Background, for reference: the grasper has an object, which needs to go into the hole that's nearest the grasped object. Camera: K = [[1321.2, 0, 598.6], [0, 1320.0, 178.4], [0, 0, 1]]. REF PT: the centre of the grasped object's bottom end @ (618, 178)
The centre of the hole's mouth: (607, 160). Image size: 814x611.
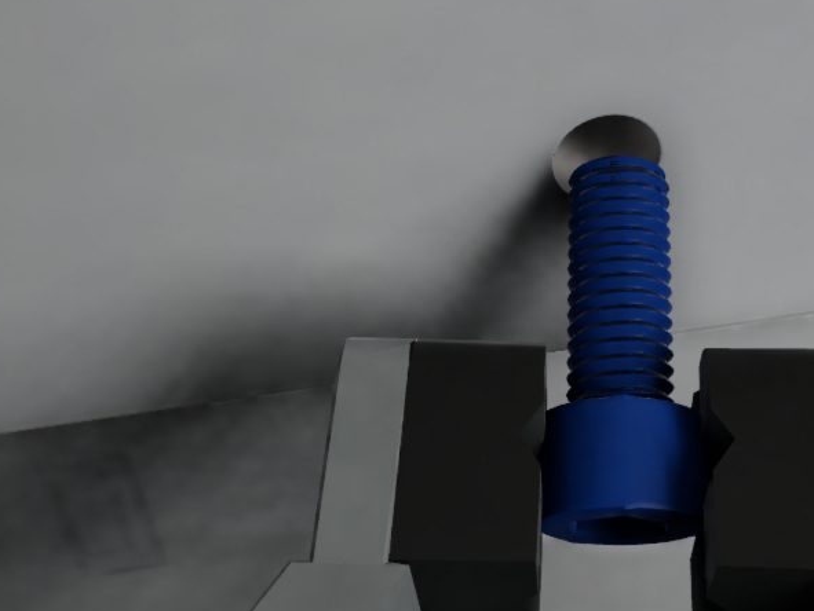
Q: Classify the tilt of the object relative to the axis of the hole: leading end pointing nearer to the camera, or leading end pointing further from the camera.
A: Nearer

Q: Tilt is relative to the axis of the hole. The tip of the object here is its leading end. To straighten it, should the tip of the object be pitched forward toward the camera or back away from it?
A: The tip should be pitched back away from the camera.

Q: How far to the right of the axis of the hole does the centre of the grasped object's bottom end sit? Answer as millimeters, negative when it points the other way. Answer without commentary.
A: 0

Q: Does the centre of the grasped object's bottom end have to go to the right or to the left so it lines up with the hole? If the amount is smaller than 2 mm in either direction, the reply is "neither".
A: neither

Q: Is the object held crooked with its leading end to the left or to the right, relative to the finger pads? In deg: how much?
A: Left, 1°

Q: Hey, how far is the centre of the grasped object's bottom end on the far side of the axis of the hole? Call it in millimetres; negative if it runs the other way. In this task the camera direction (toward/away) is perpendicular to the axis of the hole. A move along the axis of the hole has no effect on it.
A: 0

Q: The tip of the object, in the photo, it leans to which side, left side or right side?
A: right
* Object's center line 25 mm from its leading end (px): (621, 483)
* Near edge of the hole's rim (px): (593, 120)
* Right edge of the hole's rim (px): (658, 143)
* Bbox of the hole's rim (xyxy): [554, 116, 659, 202]
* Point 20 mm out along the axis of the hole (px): (663, 329)
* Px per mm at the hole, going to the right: 12.0
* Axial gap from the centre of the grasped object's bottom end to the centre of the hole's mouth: 3 mm
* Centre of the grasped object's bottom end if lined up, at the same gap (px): (614, 182)
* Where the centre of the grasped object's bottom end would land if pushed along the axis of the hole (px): (611, 157)
